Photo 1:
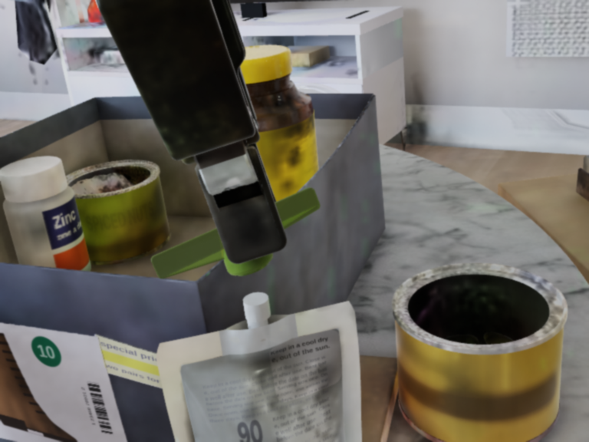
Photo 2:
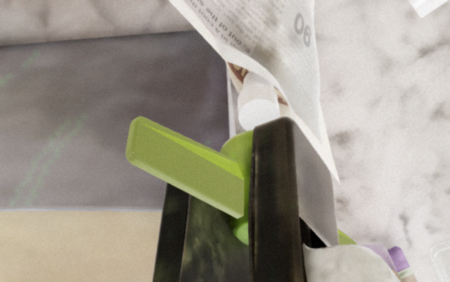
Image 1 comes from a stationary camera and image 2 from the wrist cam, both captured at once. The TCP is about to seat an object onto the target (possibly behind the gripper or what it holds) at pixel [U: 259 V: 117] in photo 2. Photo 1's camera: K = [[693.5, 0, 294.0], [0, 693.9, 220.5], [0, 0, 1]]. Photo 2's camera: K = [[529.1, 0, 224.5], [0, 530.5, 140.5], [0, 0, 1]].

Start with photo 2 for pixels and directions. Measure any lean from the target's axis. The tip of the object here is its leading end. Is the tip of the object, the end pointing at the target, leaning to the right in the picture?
Yes
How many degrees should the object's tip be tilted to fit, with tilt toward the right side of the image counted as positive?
-3°
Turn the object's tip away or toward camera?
away
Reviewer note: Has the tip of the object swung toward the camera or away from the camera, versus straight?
The tip has swung 17° toward the camera.
